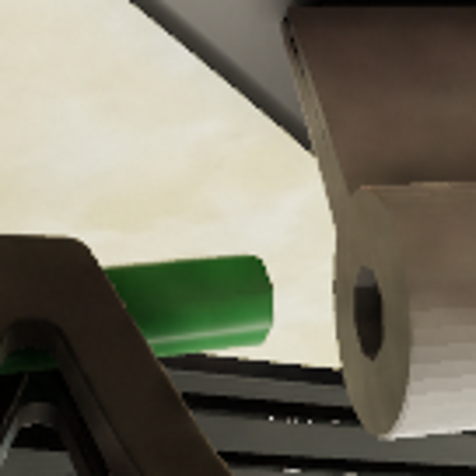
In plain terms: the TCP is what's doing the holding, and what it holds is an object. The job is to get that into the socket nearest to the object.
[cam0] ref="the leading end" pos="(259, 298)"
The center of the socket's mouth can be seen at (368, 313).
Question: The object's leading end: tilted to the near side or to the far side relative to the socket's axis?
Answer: Far side
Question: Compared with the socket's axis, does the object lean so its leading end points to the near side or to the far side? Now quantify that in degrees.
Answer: 8° to the far side
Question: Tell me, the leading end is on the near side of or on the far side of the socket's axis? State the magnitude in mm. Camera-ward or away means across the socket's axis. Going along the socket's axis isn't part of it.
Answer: 0.8 mm to the near side
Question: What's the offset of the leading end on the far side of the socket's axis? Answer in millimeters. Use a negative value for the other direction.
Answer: -0.8
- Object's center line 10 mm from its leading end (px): (189, 305)
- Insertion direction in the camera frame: [0.99, -0.07, 0.10]
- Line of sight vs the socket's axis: 72°
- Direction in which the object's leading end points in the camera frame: [0.97, -0.10, 0.24]
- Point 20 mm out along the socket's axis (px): (229, 323)
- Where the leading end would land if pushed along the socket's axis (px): (368, 290)
